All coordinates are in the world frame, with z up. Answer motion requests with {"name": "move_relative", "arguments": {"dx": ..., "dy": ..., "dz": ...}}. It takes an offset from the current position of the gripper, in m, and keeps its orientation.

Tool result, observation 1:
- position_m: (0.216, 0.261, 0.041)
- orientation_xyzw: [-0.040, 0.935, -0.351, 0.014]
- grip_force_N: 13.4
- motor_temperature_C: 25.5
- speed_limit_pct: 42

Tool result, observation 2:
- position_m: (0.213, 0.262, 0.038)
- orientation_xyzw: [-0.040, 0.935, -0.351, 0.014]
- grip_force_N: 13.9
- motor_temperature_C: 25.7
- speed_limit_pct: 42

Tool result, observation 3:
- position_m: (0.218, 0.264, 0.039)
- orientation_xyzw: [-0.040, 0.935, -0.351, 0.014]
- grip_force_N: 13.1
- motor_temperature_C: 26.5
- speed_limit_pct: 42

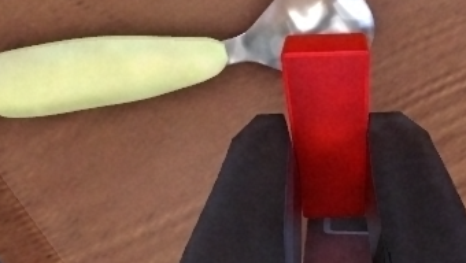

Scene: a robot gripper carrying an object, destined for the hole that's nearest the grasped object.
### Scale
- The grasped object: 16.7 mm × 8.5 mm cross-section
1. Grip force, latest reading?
13.1 N

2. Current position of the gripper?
(0.218, 0.264, 0.039)
